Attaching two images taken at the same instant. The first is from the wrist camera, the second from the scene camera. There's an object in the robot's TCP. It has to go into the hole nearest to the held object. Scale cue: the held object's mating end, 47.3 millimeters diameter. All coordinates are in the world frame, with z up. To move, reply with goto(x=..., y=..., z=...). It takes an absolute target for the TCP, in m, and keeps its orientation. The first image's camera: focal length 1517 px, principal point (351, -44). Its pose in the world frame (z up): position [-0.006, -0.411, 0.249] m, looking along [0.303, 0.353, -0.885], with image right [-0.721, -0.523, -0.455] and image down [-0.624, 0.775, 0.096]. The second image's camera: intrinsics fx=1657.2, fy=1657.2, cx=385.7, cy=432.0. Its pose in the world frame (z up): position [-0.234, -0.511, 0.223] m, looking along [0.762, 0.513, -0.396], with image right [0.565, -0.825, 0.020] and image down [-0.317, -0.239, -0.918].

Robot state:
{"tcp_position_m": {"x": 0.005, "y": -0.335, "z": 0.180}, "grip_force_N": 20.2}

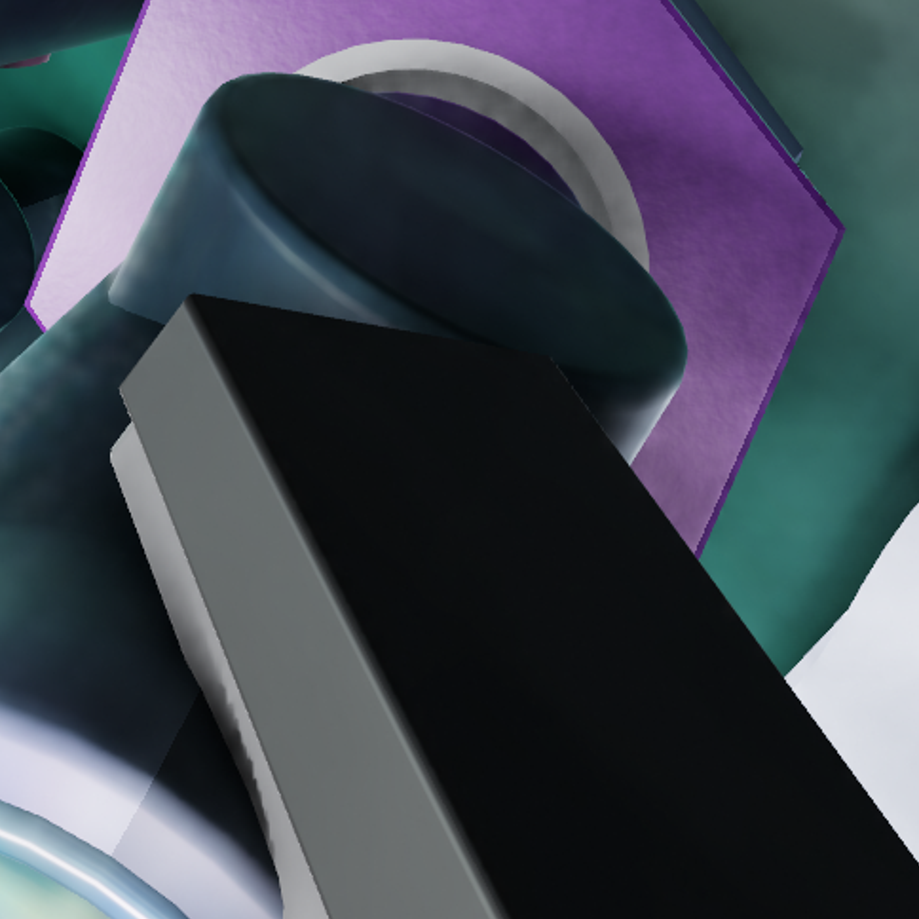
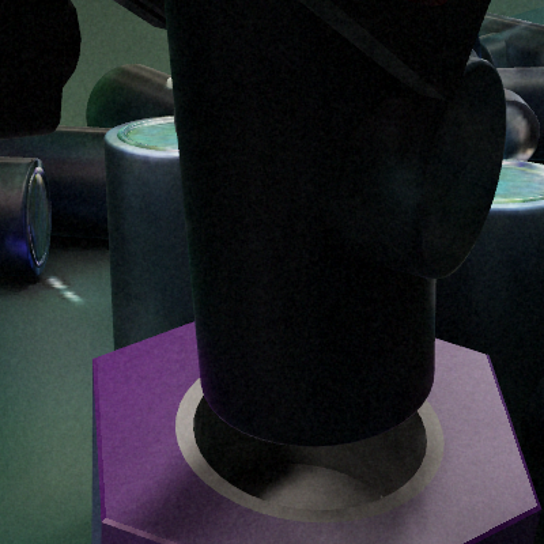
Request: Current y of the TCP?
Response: -0.335
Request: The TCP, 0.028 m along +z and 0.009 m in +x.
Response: goto(x=0.014, y=-0.335, z=0.208)
